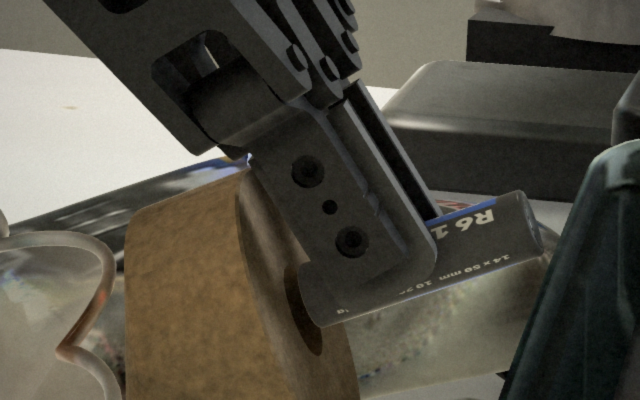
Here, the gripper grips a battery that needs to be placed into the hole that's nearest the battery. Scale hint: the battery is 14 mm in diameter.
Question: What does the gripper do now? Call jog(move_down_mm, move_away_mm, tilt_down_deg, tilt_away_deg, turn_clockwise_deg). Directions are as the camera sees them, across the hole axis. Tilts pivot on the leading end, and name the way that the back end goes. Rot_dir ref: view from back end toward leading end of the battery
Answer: jog(2.3, 2.8, -1, 1, 0)
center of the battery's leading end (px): (305, 298)
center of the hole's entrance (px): (303, 310)
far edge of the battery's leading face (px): (313, 295)
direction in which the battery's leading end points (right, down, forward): [-0.92, 0.32, 0.23]
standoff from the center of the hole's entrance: 0.0021 m
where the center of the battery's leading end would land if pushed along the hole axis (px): (296, 301)
